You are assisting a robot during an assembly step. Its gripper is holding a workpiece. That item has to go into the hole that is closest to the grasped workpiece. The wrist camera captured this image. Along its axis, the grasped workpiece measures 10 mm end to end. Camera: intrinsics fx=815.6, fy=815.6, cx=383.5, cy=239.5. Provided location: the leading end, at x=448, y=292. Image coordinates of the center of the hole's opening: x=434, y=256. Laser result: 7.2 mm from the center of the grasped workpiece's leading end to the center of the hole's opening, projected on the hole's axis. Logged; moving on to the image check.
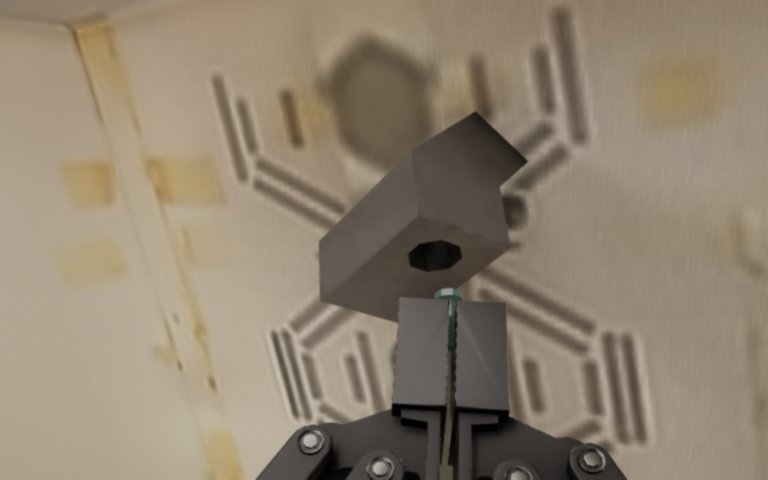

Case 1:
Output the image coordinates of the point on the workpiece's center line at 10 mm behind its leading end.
x=451, y=348
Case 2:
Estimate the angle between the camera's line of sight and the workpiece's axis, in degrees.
64.0
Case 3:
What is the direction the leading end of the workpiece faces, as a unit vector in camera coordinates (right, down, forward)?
[0.00, -0.87, 0.50]
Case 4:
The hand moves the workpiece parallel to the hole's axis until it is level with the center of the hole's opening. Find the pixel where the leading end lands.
x=444, y=256
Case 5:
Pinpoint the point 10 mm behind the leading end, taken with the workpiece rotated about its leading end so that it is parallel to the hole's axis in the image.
x=455, y=346
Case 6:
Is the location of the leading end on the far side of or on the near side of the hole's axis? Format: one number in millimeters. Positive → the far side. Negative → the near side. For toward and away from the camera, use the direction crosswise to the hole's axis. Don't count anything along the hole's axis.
+0.3
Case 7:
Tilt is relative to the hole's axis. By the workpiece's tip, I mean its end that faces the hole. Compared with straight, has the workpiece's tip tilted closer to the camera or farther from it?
Closer to the camera.
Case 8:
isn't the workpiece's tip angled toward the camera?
yes
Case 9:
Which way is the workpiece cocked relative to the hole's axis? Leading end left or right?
right
